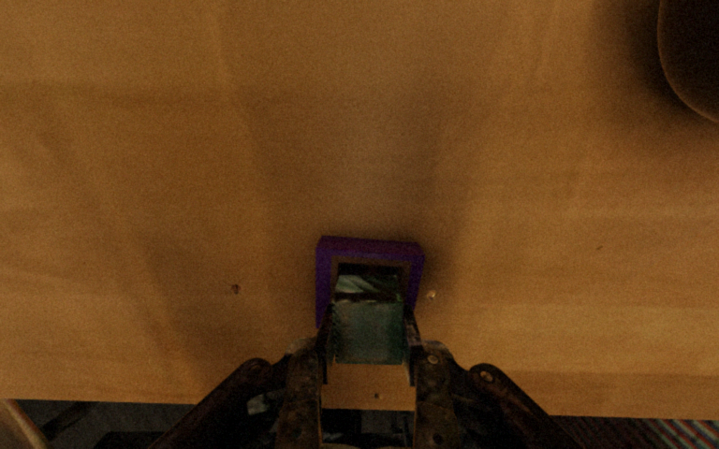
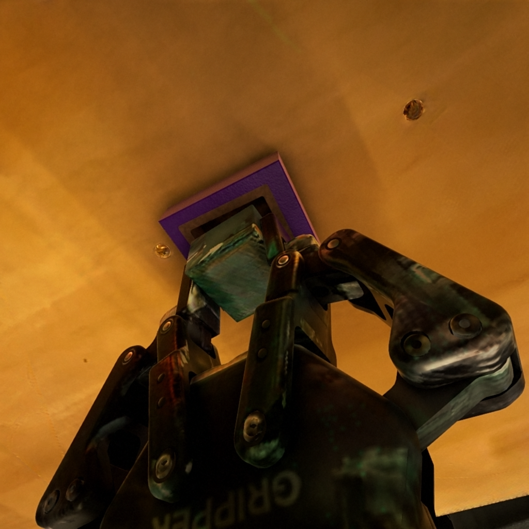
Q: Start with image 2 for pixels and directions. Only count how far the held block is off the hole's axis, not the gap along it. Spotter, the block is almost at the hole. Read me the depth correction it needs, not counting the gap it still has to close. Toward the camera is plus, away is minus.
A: -2.0 mm
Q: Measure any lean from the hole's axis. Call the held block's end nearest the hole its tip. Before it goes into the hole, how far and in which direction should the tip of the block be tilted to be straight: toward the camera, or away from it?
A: 5° away from the camera
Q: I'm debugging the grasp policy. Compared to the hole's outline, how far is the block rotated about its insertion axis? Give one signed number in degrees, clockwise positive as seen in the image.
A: -6°
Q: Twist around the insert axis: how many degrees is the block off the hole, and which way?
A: 6°, counterclockwise
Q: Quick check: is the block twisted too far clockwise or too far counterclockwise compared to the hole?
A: counterclockwise
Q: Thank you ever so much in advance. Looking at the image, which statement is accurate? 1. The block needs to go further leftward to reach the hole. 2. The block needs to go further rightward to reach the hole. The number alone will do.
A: 2
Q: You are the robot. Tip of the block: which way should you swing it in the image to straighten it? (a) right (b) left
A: a
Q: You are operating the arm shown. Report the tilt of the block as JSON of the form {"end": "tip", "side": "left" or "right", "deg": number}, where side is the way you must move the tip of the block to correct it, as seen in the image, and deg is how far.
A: {"end": "tip", "side": "right", "deg": 5}
